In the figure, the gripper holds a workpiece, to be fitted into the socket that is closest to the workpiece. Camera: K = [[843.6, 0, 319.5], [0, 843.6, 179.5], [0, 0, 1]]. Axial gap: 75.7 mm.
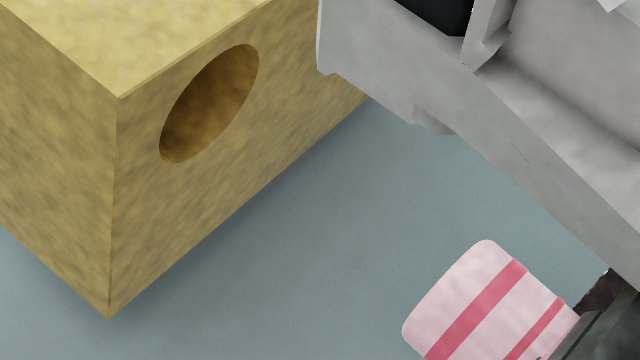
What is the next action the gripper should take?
Tilt the workpiece's tail end 4 degrees toward the top of the picture, pivoting on its leading end. Then push it straight in.
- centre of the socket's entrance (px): (210, 105)
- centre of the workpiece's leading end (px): (441, 283)
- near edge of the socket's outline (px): (186, 86)
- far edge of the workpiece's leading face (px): (444, 286)
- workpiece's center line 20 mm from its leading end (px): (505, 341)
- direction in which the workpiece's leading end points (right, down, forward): [-0.71, -0.65, 0.26]
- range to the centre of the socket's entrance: 22.5 cm
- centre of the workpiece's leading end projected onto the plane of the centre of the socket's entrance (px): (211, 104)
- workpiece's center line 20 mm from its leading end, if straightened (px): (509, 336)
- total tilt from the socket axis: 5 degrees
